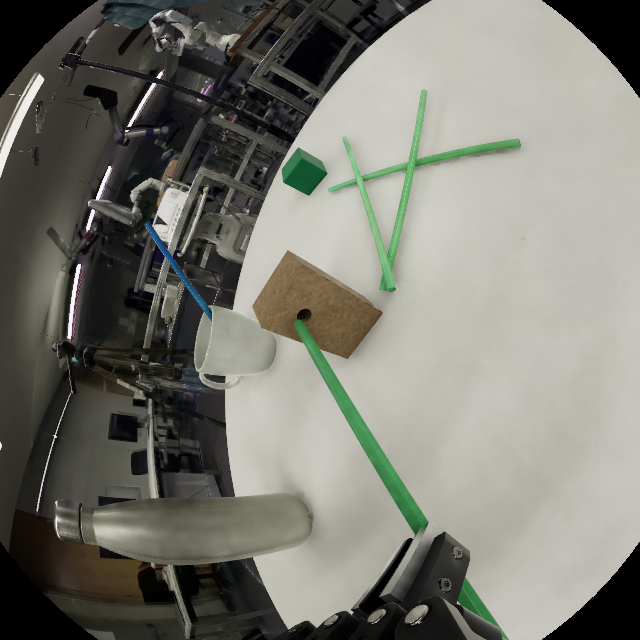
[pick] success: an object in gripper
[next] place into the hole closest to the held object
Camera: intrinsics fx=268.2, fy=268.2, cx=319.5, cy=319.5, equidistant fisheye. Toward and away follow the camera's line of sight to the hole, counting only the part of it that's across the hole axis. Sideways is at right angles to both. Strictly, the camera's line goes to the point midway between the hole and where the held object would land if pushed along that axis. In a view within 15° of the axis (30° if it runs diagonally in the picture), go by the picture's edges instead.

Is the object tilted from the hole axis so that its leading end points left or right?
Right

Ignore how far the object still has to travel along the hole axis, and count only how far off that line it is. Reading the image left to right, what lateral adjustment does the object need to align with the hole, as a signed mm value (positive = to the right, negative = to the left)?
+6.8 mm

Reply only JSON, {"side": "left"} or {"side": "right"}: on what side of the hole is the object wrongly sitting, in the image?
{"side": "left"}

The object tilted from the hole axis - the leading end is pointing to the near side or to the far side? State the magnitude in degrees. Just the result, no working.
Far side, 2 deg

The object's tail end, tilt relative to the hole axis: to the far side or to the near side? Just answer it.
Near side

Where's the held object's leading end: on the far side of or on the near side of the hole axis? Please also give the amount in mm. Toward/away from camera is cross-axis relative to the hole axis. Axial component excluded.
Far side, 2.7 mm

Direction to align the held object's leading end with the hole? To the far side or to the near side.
Near side
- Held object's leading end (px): (298, 323)
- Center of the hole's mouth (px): (304, 315)
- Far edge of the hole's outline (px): (307, 320)
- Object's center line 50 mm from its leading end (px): (325, 369)
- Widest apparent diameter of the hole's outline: 16 px
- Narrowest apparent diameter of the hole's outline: 12 px
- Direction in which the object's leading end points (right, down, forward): [-0.37, -0.52, 0.78]
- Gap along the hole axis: 1.0 mm
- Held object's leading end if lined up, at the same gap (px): (304, 316)
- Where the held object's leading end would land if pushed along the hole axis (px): (298, 323)
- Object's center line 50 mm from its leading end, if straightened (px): (329, 369)
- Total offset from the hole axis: 7.3 mm
